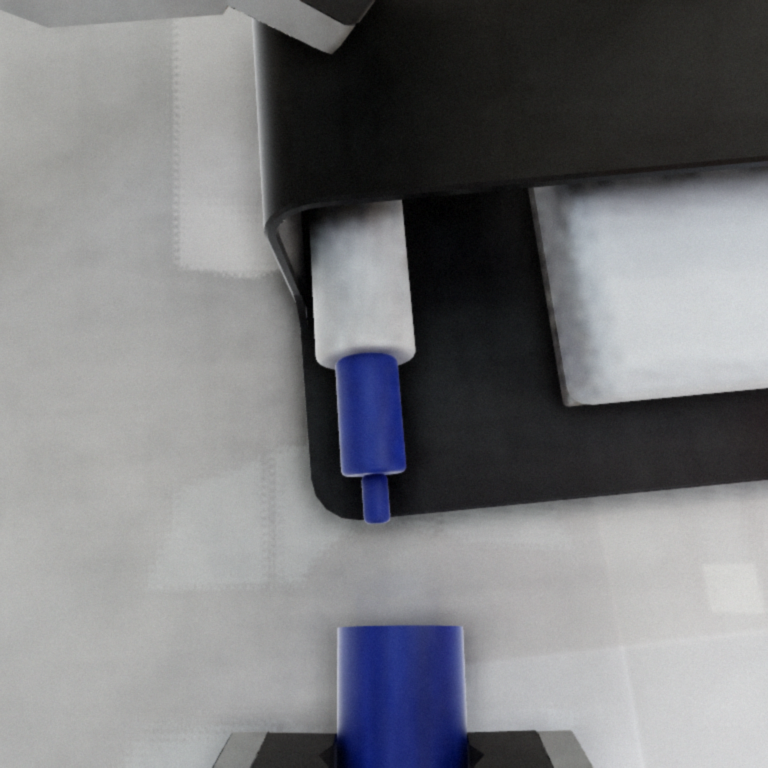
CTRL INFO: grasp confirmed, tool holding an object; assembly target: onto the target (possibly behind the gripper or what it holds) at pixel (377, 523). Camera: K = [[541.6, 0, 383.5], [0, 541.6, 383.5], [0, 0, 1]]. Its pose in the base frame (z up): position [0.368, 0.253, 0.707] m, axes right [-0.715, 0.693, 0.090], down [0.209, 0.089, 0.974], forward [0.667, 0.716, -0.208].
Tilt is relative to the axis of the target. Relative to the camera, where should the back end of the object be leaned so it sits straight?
Away from the camera
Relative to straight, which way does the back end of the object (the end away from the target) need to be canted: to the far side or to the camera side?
Far side
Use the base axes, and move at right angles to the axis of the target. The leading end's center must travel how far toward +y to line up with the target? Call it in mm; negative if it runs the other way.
1.2
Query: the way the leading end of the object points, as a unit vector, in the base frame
[0.11, 0.23, -0.97]
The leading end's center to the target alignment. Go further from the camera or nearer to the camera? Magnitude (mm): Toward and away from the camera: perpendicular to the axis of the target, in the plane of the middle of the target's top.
Unclear from this view: somewhere between 5.0 mm nearer and 12.0 mm further. A closer look or another angle would help.
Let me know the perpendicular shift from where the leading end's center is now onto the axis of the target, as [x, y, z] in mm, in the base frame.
[4.2, 1.2, 0.0]
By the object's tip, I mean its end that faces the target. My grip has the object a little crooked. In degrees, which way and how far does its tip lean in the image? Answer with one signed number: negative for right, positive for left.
-5°
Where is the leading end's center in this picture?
(400,627)
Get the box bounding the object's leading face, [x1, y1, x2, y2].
[338, 625, 463, 629]
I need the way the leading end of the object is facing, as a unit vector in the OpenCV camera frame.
[-0.01, -0.90, 0.43]
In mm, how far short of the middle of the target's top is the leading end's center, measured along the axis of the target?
15.4 mm
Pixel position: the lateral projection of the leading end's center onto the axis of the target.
(386,623)
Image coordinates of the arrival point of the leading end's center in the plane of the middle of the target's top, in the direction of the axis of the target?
(390,523)
